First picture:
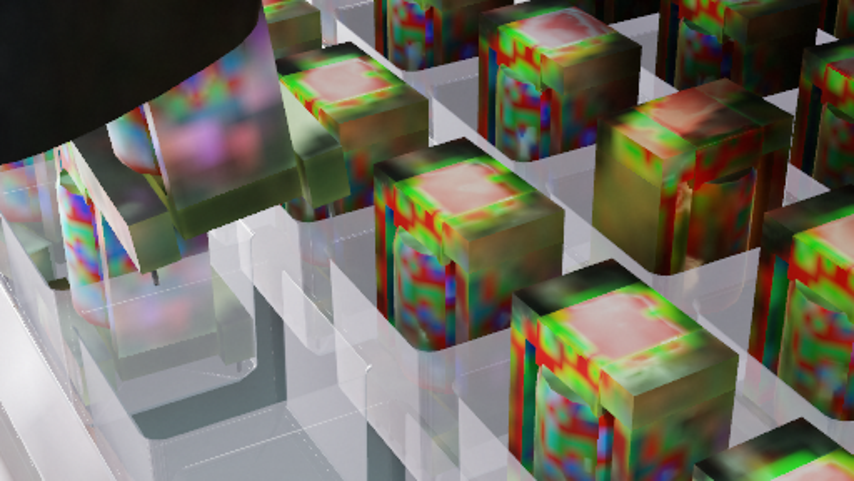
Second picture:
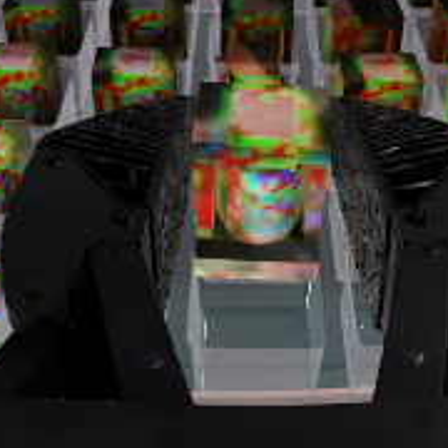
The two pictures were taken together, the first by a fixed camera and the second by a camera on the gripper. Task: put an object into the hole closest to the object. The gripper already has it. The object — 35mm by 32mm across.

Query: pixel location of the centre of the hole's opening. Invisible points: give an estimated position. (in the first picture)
(218, 342)
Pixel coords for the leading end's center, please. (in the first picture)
(219, 213)
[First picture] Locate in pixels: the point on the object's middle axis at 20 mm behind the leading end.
(193, 108)
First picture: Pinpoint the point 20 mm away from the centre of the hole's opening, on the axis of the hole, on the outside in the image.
(209, 242)
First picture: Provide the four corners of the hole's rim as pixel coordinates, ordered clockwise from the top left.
(66, 316), (278, 256), (378, 369), (148, 444)
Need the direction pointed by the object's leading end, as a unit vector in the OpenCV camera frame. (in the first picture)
[0.13, 0.81, 0.57]
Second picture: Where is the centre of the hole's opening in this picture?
(256, 294)
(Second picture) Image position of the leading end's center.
(257, 236)
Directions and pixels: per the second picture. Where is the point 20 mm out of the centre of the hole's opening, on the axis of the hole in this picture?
(258, 252)
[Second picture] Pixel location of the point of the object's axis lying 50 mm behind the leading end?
(262, 119)
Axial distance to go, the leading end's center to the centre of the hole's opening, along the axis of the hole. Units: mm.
25 mm
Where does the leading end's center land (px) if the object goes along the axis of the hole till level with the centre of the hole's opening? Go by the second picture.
(255, 289)
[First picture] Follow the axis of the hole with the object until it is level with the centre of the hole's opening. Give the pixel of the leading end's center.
(229, 337)
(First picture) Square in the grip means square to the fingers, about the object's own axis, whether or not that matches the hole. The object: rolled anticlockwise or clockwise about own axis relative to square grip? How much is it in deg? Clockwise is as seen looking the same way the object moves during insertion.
clockwise, 2°
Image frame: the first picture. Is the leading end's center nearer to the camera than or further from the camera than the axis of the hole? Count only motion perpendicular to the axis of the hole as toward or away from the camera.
further
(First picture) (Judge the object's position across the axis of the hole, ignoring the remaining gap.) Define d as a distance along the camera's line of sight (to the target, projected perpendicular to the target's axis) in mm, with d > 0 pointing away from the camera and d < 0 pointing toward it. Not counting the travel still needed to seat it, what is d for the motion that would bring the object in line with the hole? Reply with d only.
-1
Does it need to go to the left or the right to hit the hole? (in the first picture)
left
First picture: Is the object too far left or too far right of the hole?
right
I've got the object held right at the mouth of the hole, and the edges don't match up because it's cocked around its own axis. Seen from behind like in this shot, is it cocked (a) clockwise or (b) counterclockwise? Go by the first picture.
a
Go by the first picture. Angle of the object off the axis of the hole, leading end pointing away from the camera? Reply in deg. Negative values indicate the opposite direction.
3
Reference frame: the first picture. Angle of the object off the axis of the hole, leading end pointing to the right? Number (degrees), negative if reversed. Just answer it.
8
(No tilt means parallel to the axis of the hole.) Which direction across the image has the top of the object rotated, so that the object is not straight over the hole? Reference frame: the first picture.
Left
